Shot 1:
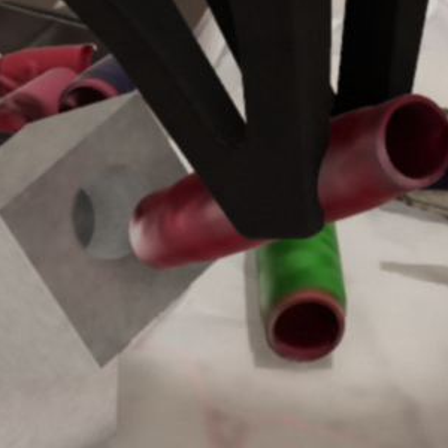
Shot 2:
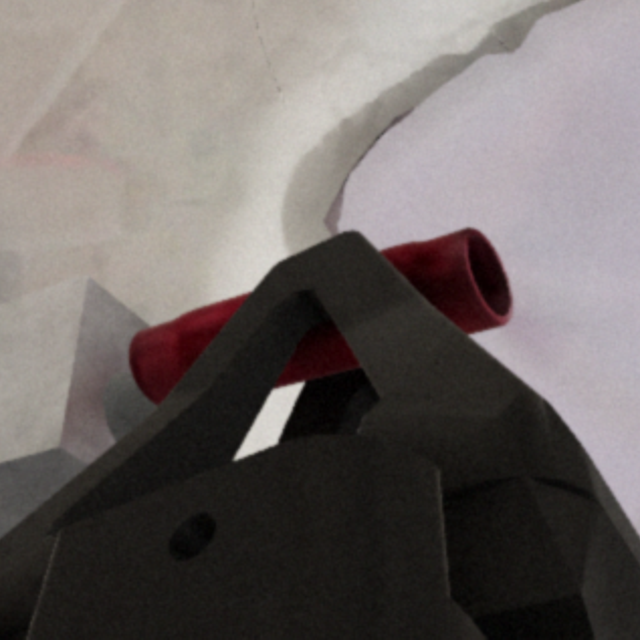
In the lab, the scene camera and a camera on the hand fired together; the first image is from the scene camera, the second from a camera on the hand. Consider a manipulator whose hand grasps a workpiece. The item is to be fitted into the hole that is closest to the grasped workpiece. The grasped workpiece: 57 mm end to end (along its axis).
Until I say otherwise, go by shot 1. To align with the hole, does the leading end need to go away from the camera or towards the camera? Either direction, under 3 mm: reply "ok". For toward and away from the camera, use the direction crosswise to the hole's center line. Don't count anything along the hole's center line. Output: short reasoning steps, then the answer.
Shot 1: leading end at [164, 230], hole at [113, 211]
Shot 2: leading end at [158, 369], hole at [137, 418]
Let g be the gap along the axis, d the offset away from shot 1's camera, and s the offset downward in shot 1
s ≈ 4.5 mm
In shot 1 it looks 7.1 mm out along the axis: 0.58 g + 0.81 d - 0.01 s = 7.1
In shot 2 it looks 5.2 mm out along the axis: 0.82 g - 0.29 d + 0.49 s = 5.2
Solving: g = 5.4 mm, d = 5.0 mm
=> Towards
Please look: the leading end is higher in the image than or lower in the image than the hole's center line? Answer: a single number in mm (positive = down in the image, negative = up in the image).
+4.5
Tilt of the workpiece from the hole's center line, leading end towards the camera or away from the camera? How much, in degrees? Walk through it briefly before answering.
If it were straight, the workpiece would be seen about 37° from end-on
It's seen about 39° from end-on
Its back end leans 39 - 37 = 2° away from the camera, so its leading end points towards the camera
=> 2° towards
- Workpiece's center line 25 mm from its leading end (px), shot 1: [264, 194]
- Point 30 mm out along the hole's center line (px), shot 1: [230, 185]
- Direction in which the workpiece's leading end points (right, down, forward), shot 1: [-0.55, 0.21, 0.81]
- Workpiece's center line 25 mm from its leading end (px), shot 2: [287, 333]
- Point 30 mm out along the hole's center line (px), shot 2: [300, 373]
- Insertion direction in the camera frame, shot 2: [-0.85, 0.30, 0.44]
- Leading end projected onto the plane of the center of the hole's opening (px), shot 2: [132, 377]
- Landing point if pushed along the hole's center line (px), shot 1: [144, 233]
